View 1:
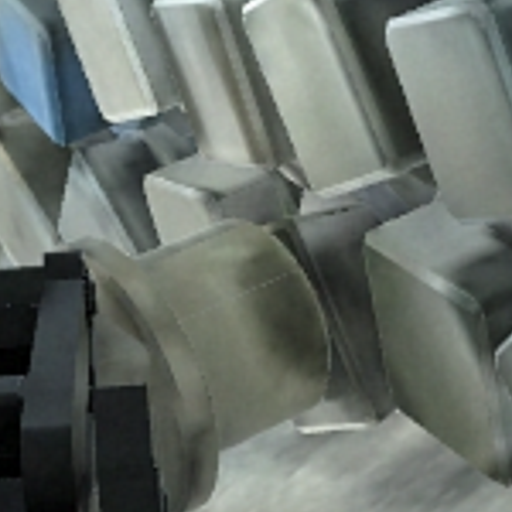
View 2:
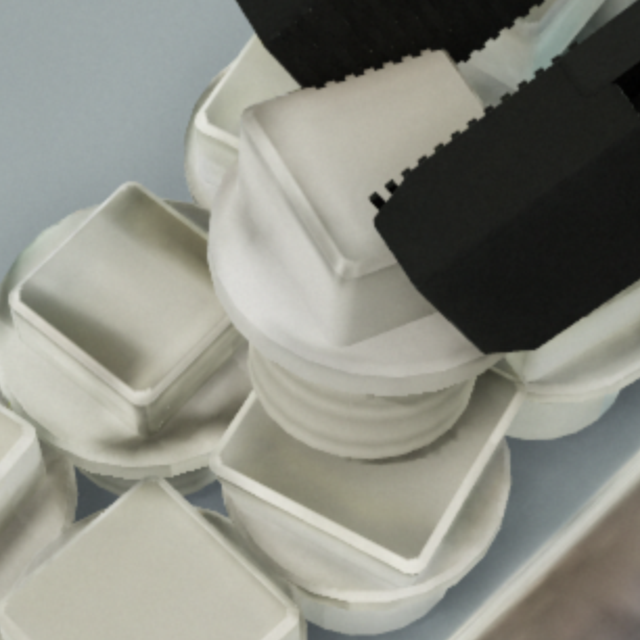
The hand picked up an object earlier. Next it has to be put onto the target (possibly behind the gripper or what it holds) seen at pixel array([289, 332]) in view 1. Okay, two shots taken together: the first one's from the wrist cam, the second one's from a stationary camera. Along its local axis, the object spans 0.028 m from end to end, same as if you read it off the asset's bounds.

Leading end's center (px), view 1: (273, 311)
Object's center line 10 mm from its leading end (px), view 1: (186, 351)
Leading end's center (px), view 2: (360, 369)
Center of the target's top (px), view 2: (369, 422)
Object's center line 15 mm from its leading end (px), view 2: (377, 262)
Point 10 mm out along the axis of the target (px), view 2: (372, 367)
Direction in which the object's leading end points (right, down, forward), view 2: [-0.07, 0.49, 0.87]
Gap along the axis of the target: 1.9 mm
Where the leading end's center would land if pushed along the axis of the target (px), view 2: (360, 379)
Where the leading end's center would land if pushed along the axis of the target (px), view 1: (291, 304)
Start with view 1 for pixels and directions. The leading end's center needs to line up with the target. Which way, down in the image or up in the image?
Down
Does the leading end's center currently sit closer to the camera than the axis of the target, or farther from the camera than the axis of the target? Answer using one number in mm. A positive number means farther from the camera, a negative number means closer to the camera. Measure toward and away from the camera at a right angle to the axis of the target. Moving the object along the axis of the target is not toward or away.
-3.4
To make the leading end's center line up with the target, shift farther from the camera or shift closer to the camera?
Farther
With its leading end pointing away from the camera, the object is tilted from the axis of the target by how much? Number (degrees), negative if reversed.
8
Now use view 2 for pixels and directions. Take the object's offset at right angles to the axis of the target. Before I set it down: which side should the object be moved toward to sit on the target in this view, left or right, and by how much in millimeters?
Right, 0.9 millimeters
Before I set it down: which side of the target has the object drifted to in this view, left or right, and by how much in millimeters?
Left, 0.9 millimeters
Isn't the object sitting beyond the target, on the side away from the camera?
Yes
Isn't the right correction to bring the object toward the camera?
Yes
